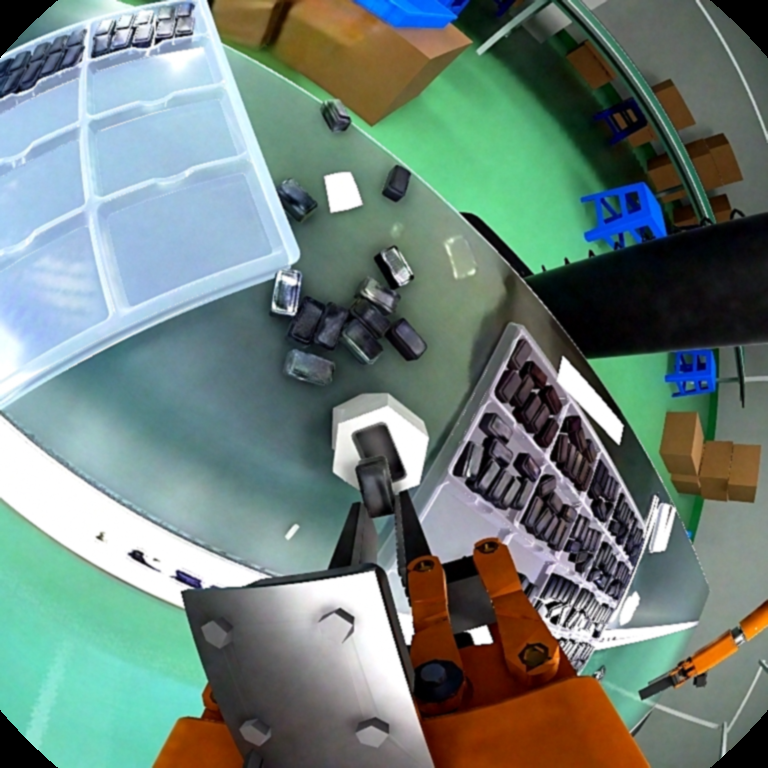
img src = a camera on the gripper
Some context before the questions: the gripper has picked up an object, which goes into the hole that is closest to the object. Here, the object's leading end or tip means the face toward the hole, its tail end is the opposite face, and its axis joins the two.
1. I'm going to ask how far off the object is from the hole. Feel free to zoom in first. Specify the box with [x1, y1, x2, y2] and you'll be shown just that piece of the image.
[300, 380, 460, 540]
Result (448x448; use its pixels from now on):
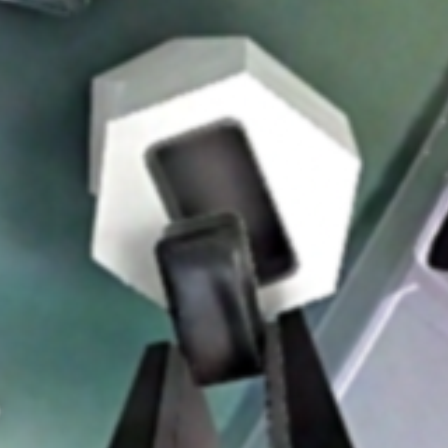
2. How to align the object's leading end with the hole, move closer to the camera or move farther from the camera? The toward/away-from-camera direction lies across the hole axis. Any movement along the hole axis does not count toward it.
Closer
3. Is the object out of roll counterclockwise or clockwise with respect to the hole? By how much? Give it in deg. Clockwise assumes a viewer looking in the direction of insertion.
Clockwise, 8°
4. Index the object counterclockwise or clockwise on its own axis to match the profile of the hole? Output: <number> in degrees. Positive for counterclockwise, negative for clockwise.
8
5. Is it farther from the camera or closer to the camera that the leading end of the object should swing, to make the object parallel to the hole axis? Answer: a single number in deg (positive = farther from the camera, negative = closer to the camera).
-9
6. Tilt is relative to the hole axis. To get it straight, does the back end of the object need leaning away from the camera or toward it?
Away from the camera
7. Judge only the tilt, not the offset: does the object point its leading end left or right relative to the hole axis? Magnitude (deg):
Right, 1°
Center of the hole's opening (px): (222, 212)
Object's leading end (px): (216, 289)
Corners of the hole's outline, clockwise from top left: (144, 153), (237, 119), (298, 268), (209, 298)
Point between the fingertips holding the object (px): (238, 387)
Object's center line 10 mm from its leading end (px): (214, 306)
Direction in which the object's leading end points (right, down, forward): [0.02, -0.02, 1.00]
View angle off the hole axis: 22°
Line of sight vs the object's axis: 17°
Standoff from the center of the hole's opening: 2.9 mm
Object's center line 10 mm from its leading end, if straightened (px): (214, 315)
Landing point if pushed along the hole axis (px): (217, 281)
